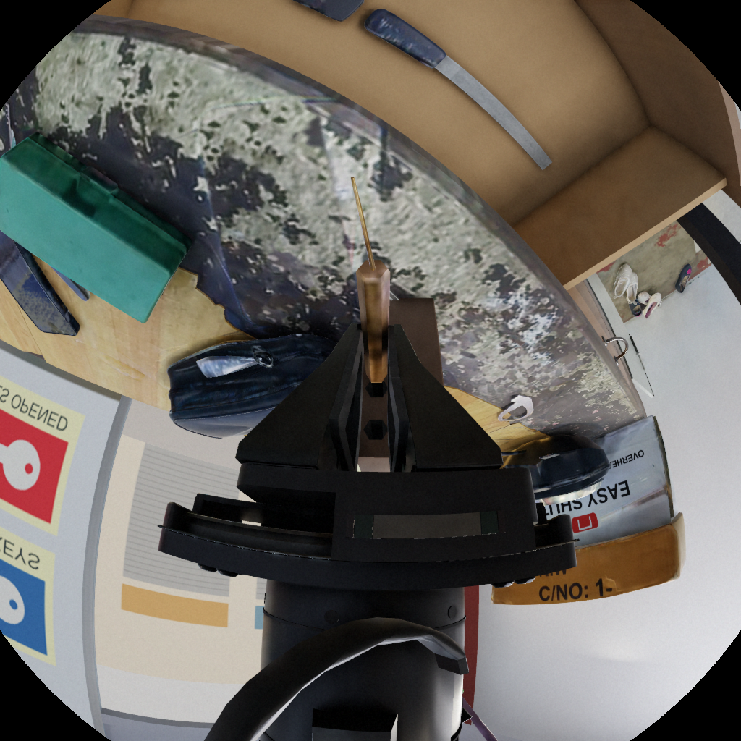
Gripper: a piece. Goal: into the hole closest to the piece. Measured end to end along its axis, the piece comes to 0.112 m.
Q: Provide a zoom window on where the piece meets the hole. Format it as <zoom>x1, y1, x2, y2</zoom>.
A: <zoom>320, 310, 430, 420</zoom>
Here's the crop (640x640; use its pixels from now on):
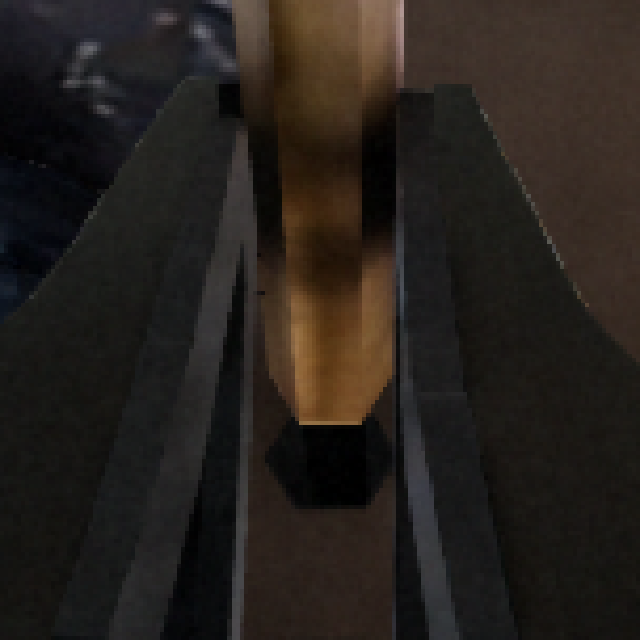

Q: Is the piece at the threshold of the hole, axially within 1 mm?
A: no
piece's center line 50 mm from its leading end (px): (314, 57)
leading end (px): (330, 382)

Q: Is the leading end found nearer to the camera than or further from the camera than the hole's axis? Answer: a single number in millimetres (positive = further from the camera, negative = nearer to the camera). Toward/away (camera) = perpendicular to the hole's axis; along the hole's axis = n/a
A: 2

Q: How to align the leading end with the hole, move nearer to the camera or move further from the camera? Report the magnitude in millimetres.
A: nearer, 2 mm

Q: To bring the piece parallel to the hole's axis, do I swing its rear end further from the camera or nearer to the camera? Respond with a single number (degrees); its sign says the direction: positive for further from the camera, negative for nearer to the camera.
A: 5

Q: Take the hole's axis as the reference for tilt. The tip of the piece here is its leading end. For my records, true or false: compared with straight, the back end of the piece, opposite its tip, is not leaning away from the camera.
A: True
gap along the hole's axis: 10 mm
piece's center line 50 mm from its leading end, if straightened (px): (301, 13)
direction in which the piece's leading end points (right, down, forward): [0.04, 0.45, 0.89]
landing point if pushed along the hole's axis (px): (335, 434)

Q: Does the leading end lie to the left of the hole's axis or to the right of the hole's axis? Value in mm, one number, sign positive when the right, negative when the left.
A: 0
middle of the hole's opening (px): (331, 457)
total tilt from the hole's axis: 5°
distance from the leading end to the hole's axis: 2 mm
